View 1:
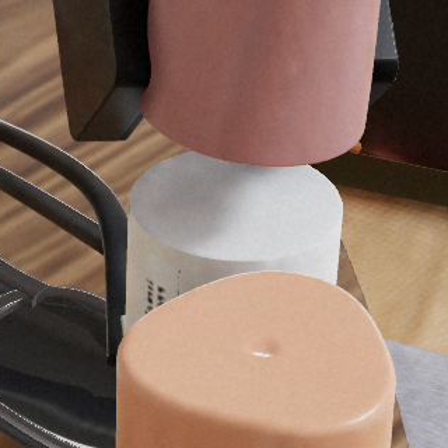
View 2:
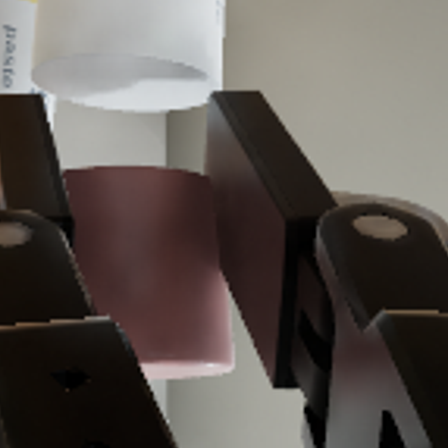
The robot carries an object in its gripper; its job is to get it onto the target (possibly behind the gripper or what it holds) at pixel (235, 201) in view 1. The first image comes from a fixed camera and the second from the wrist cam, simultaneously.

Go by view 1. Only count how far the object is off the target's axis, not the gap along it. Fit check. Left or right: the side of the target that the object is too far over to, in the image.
Right
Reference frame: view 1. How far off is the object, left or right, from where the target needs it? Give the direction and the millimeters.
1 mm right
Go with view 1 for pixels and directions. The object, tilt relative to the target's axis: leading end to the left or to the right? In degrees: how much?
Left, 5 deg
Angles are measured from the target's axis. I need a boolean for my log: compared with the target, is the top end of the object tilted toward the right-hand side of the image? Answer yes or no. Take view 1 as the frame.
yes
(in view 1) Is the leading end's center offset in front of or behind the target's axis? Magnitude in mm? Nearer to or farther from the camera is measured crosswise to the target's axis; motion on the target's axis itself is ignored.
In front, 2 mm
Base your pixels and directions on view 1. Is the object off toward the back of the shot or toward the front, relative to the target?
Toward the front
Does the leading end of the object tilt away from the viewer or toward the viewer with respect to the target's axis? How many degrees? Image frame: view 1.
Toward, 3 deg
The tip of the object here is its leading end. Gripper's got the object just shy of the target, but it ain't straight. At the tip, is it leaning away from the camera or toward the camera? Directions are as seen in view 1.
Toward
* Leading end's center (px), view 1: (250, 111)
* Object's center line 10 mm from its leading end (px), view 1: (262, 36)
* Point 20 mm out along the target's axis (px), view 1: (243, 60)
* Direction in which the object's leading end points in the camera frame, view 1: [-0.08, 0.82, 0.57]
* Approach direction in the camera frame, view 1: [0.01, 0.80, 0.60]
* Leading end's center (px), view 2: (118, 187)
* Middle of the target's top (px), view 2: (124, 84)
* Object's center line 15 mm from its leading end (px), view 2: (123, 298)
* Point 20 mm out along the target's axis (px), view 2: (116, 225)
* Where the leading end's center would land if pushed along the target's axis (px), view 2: (124, 89)
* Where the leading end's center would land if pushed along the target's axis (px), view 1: (244, 211)
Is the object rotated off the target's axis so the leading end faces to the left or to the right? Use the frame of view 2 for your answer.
Left
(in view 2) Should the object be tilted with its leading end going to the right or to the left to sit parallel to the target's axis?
Right
